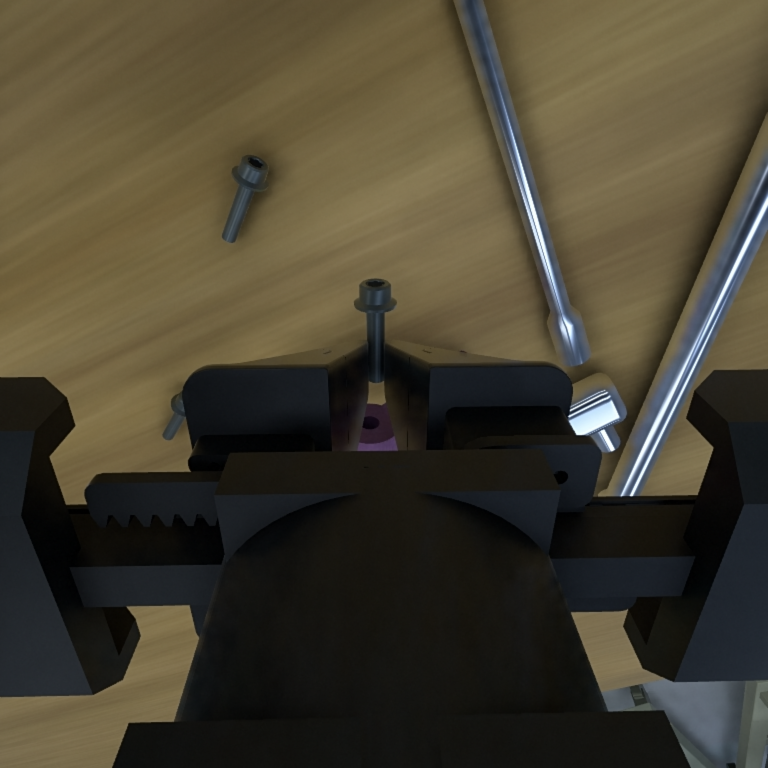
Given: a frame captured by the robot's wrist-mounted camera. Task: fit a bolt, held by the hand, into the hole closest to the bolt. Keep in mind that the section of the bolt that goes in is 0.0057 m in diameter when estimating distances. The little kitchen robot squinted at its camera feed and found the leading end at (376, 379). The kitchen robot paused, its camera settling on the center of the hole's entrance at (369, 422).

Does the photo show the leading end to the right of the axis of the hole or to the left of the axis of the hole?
right
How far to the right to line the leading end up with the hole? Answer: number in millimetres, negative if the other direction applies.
-2
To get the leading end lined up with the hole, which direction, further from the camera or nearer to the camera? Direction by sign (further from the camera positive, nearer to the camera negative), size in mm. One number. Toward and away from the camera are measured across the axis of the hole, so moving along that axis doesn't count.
+7
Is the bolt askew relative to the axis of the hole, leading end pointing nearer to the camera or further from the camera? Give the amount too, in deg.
nearer, 6 deg
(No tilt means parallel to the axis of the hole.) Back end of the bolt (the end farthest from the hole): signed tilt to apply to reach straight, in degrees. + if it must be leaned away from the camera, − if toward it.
-6°
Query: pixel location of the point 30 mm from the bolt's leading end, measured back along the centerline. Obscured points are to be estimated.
(375, 292)
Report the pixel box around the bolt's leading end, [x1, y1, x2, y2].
[368, 374, 384, 383]
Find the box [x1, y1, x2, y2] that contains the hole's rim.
[359, 416, 379, 429]
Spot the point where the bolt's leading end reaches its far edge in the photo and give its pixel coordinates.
(376, 374)
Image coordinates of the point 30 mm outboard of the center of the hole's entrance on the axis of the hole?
(371, 354)
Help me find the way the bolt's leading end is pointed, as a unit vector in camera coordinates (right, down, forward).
[0.01, 0.86, 0.51]
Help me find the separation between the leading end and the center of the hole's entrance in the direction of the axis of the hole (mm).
25 mm
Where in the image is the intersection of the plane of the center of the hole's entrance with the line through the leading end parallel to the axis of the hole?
(374, 435)
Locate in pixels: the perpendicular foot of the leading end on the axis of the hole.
(371, 366)
